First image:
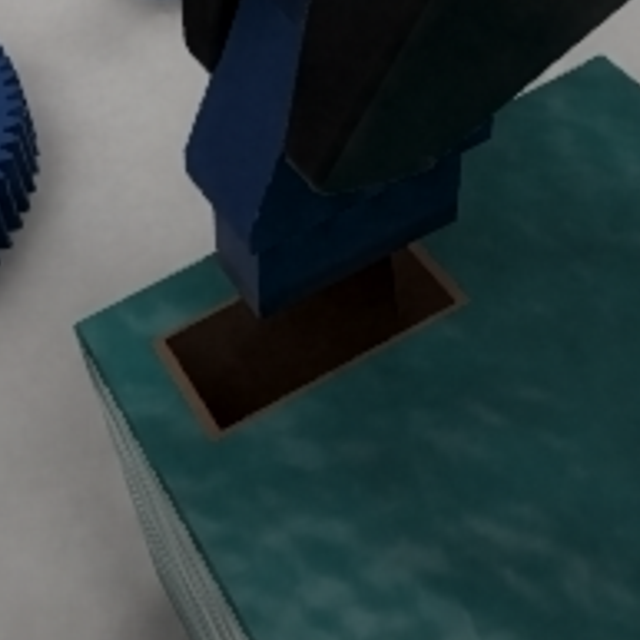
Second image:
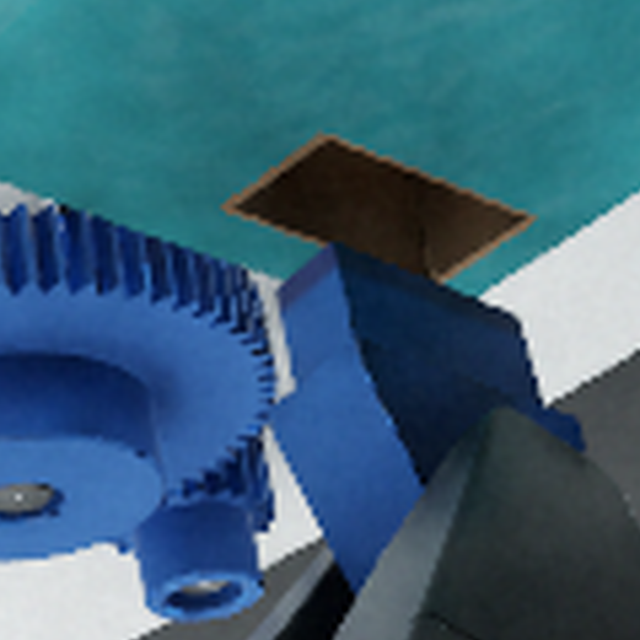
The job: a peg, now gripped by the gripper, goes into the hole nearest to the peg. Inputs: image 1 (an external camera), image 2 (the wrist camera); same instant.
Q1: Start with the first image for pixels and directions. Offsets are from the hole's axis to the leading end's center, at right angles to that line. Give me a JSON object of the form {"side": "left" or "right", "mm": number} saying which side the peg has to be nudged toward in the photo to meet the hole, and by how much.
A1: {"side": "left", "mm": 3}
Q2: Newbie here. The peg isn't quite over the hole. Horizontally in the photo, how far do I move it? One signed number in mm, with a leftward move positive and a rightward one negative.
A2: +3 mm
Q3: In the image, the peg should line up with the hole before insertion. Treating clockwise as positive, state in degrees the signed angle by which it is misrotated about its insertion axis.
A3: -3°
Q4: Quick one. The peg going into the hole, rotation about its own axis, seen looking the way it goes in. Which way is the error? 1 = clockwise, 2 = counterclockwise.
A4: 2
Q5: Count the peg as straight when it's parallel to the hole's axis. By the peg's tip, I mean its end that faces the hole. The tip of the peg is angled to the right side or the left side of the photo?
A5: It is angled to the left side.
